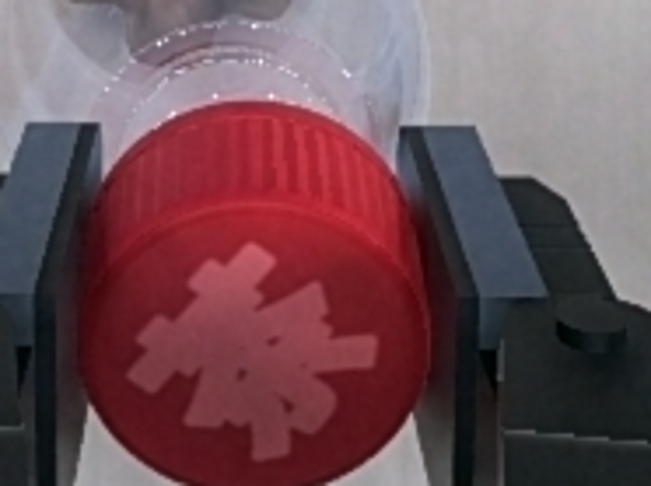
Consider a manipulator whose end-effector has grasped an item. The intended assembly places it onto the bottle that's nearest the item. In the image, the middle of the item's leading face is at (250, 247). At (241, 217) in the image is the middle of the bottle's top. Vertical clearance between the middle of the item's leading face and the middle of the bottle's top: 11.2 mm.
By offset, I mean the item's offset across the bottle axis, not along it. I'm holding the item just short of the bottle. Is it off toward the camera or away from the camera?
It's off toward the camera.
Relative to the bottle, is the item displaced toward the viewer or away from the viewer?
Toward the viewer
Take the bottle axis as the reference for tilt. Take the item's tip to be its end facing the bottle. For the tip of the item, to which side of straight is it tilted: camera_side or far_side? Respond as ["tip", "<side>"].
["tip", "camera_side"]
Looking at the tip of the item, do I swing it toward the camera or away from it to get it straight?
Away
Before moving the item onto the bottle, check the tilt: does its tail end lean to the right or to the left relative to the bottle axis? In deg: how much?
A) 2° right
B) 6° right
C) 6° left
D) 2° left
C
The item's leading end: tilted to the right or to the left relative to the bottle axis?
Right
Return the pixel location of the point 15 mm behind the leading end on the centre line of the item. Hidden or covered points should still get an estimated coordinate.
(252, 349)
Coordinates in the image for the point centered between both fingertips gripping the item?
(249, 250)
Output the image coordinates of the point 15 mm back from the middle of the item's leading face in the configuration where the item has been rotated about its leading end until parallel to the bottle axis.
(262, 306)
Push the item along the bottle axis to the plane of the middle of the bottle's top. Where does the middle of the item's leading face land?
(243, 210)
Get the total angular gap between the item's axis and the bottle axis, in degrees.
14°
